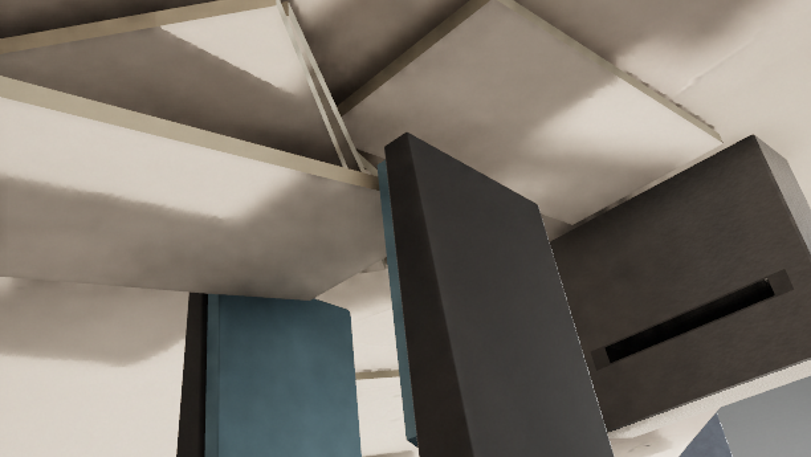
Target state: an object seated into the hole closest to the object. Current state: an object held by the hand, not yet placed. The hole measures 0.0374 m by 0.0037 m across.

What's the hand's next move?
Tilt the object's rear end 2 degrees up in the image and 3 degrees away from the camera, pivoting on its leading end. Shift the object 0.6 mm down in the image and 23.8 mm towards the camera. Then guide it straight in.

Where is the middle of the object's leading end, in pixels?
[379, 253]

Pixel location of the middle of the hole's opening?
[684, 323]

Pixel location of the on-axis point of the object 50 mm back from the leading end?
[95, 208]

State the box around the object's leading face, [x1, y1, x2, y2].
[305, 198, 465, 301]

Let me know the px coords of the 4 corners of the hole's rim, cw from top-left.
[604, 347], [767, 278], [775, 295], [610, 363]

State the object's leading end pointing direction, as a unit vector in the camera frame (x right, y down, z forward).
[0.62, 0.13, 0.77]

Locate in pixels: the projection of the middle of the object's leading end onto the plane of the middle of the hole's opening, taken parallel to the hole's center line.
[584, 298]

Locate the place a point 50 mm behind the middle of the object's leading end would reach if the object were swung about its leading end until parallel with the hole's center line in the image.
[88, 190]
